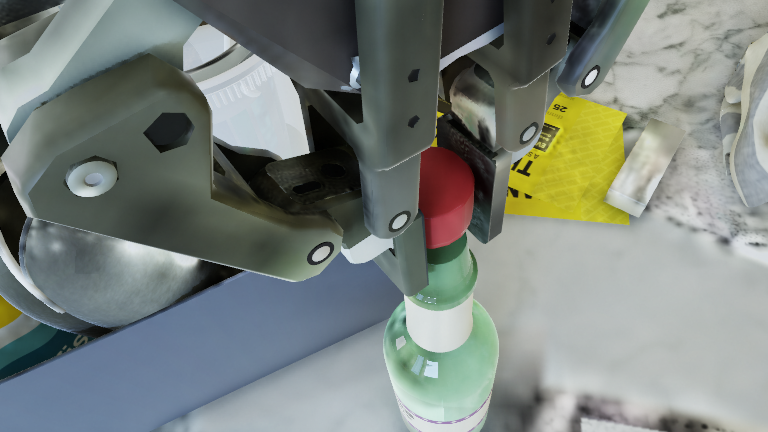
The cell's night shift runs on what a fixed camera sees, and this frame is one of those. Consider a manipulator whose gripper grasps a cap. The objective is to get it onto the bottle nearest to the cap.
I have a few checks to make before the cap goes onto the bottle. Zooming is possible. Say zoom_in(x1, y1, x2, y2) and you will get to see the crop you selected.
zoom_in(350, 150, 500, 300)
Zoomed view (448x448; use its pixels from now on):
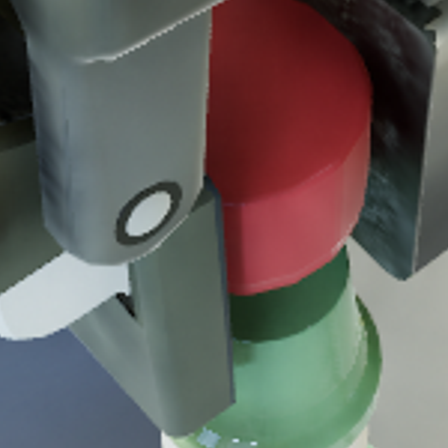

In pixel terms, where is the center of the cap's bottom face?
[239, 187]

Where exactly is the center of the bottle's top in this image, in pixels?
[258, 263]

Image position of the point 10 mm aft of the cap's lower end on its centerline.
[234, 122]

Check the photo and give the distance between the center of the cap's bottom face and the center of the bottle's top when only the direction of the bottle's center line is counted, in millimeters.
11.5

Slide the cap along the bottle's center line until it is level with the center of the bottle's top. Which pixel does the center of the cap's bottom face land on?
[243, 254]

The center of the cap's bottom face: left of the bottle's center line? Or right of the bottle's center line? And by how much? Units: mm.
1.4 mm left

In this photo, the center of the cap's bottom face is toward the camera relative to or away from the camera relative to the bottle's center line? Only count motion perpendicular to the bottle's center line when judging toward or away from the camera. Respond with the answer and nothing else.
Away

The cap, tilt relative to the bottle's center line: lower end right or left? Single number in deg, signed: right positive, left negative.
+1

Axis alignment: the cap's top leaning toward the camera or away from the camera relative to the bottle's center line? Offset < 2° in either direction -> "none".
none
